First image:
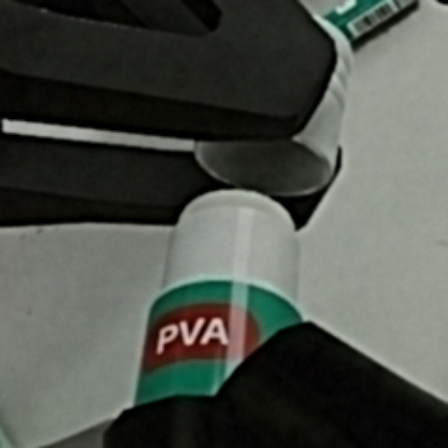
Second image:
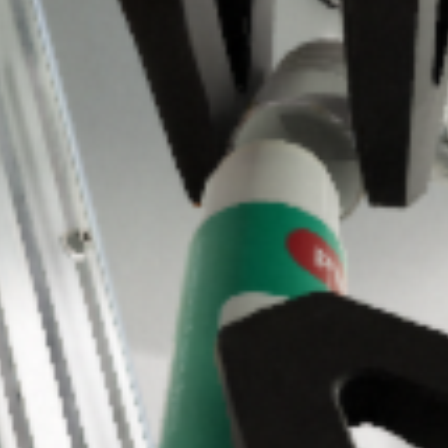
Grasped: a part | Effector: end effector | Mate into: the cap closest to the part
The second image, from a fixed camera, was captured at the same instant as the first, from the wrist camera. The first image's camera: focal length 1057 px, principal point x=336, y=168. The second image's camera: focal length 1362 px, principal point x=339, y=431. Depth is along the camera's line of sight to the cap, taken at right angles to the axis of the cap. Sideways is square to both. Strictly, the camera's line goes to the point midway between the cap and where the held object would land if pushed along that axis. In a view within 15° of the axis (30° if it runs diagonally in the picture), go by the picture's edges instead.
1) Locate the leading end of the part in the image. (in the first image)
x=237, y=225
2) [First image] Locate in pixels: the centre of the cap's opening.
x=263, y=162
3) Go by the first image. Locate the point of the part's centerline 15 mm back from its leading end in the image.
x=227, y=318
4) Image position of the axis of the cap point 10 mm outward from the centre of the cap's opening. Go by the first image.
x=250, y=227
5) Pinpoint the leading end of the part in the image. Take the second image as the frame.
x=272, y=189
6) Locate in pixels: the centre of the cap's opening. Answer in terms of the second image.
x=297, y=166
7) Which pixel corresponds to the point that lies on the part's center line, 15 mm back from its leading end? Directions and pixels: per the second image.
x=266, y=262
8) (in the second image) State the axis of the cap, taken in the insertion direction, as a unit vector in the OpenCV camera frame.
[0.26, -0.61, 0.75]
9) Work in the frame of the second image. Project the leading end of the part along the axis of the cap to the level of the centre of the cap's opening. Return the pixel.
x=294, y=154
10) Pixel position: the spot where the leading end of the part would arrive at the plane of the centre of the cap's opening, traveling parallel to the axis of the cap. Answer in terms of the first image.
x=250, y=161
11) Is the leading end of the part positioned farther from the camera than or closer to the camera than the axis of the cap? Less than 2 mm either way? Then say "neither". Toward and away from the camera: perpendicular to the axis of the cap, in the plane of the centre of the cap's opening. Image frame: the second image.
neither
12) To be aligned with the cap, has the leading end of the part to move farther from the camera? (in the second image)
Yes
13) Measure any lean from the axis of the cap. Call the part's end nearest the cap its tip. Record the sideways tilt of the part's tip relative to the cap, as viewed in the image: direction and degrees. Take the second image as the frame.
Left, 15°
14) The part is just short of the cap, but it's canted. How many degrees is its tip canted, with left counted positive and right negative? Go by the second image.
+15°
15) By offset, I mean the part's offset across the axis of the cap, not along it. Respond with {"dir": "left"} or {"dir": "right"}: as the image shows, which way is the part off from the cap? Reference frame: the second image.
{"dir": "left"}
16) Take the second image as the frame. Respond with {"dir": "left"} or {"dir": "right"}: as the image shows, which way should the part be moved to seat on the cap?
{"dir": "right"}
